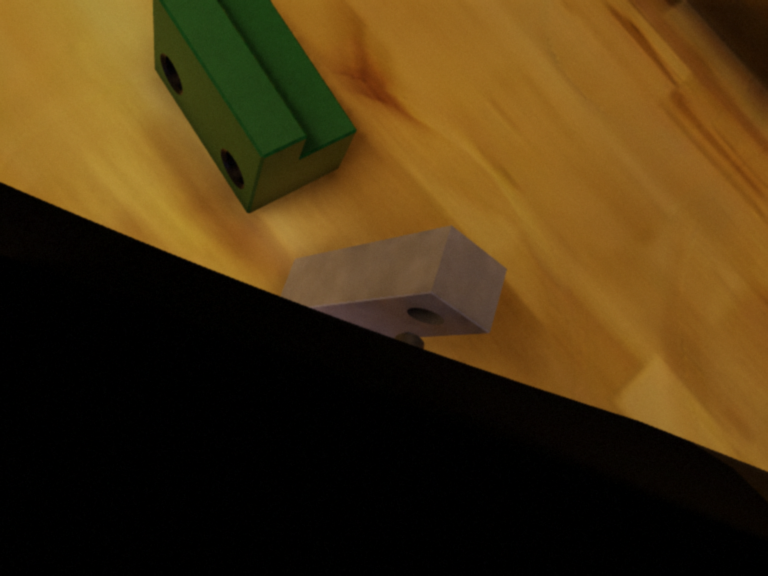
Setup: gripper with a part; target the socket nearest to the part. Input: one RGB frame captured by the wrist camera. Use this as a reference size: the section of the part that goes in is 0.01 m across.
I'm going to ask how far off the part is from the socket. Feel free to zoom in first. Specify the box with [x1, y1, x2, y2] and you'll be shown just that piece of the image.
[370, 280, 470, 380]
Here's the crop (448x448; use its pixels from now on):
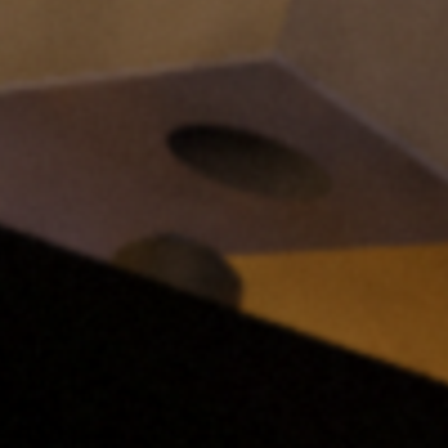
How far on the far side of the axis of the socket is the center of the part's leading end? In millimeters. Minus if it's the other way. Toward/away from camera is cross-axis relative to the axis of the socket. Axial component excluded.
-2.6
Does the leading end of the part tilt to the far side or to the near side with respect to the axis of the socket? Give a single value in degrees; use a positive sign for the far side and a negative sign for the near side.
15.2
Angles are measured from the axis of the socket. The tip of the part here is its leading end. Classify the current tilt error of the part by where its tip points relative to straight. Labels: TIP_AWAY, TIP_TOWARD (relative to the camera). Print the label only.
TIP_AWAY
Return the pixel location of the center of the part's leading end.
(180, 262)
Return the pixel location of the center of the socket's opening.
(248, 163)
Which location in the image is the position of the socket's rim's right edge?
(331, 188)
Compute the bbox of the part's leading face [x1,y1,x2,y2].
[112, 221, 248, 302]
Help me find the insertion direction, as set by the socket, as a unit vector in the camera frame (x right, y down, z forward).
[0.30, -0.88, 0.36]
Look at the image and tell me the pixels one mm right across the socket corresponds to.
13.5
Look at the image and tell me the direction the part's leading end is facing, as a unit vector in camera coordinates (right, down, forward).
[0.22, -0.77, 0.60]
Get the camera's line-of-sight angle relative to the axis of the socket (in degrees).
69.8°
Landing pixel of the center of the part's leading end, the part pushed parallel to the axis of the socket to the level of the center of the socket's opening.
(218, 141)
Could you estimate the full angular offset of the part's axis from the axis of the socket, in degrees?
15.6°
